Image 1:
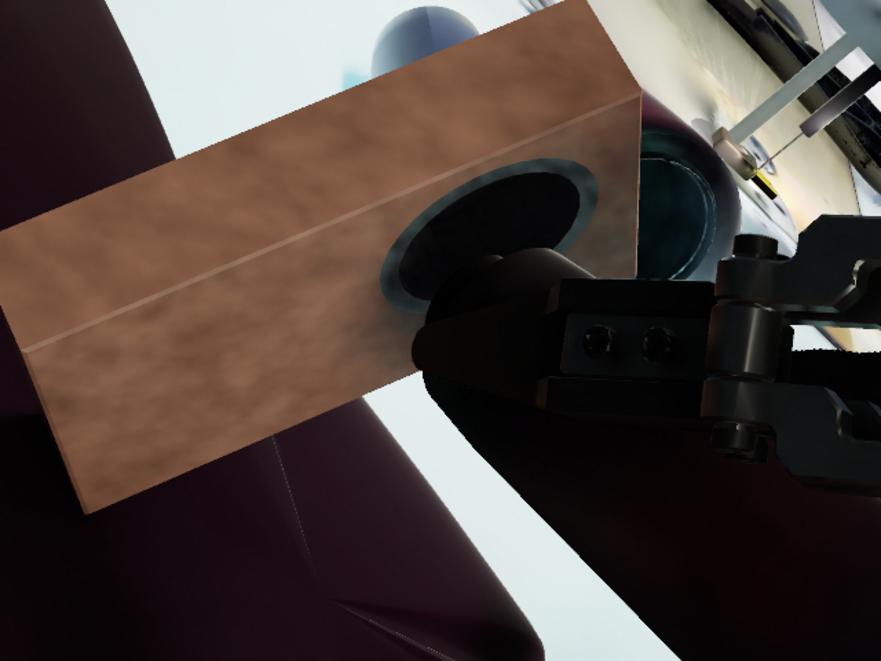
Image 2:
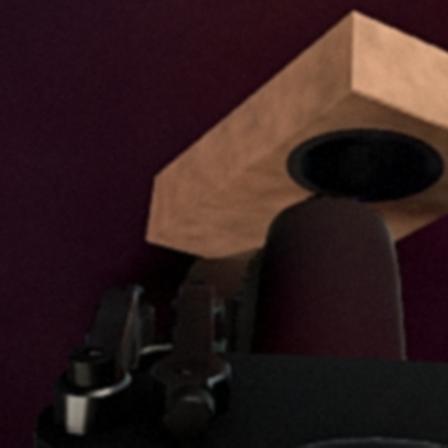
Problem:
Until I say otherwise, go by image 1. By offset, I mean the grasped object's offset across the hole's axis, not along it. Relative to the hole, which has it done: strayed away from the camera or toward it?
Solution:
toward

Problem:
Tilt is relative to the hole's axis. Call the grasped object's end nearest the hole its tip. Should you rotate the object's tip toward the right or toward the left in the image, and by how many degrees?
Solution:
Toward the right, 16°

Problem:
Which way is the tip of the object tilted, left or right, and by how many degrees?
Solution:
Left, 16 degrees

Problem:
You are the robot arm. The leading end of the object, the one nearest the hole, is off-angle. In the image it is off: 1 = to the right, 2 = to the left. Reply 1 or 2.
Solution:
2

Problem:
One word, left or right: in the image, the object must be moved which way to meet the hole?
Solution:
right

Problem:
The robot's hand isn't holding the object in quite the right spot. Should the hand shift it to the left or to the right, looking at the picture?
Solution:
It should shift it to the right.

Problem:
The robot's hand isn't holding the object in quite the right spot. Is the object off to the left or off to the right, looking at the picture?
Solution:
It's off to the left.

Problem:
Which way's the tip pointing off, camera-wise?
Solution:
Away from the camera.
